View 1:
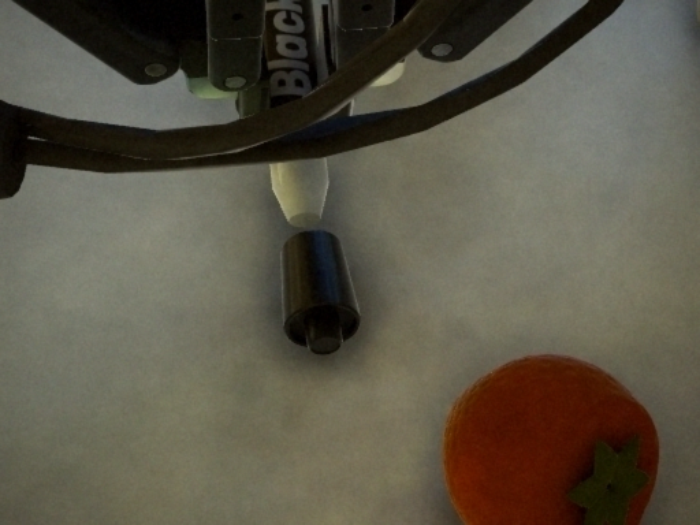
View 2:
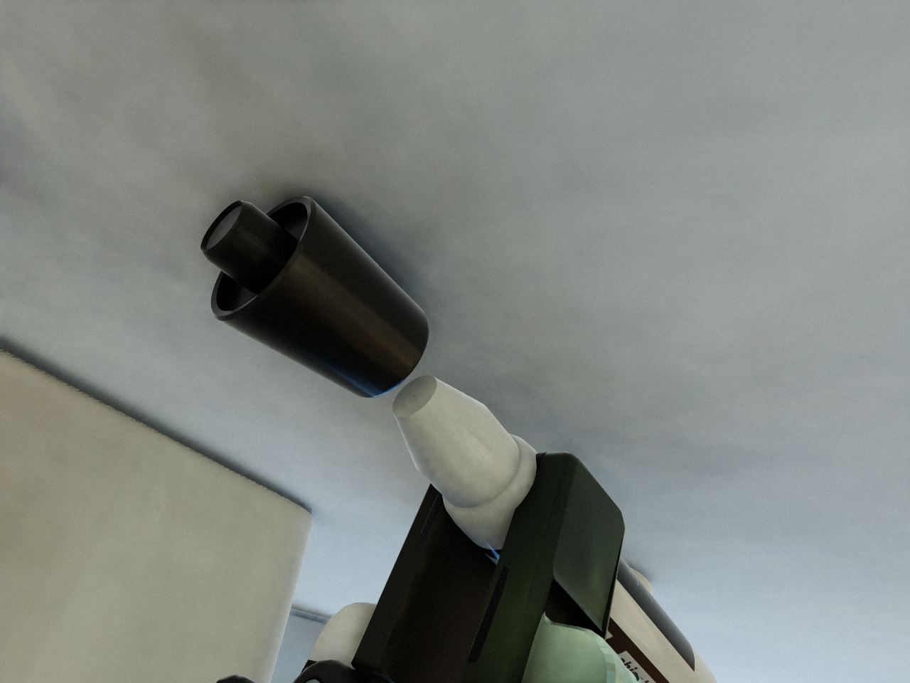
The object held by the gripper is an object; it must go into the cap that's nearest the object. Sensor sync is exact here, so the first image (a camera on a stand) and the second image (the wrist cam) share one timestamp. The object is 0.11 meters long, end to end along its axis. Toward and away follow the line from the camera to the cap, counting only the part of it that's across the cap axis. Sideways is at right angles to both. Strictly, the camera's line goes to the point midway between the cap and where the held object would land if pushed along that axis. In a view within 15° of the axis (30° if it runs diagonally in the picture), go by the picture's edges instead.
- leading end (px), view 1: (304, 220)
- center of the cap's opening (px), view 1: (311, 249)
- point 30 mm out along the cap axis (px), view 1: (298, 160)
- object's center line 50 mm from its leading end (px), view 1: (285, 53)
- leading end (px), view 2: (414, 395)
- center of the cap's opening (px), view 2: (389, 351)
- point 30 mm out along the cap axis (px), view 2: (504, 438)
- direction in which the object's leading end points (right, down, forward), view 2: [-0.54, -0.68, -0.49]
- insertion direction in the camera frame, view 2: [-0.61, -0.52, -0.60]
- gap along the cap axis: 6 mm
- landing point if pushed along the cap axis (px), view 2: (386, 375)
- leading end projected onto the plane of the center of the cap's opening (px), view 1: (307, 239)

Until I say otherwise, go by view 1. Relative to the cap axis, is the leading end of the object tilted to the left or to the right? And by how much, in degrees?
left, 1.5°

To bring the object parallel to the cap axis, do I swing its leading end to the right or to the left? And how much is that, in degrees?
right, 1.5°

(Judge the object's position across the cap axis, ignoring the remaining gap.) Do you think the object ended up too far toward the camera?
Yes

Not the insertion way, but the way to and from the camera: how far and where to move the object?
4 mm farther from the camera

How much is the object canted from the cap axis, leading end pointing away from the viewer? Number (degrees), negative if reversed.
12.1

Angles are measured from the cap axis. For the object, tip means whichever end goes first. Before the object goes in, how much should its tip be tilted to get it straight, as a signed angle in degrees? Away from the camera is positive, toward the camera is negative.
-12.1°

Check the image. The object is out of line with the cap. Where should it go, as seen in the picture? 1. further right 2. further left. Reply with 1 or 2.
1

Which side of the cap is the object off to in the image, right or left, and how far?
Left, 1 mm
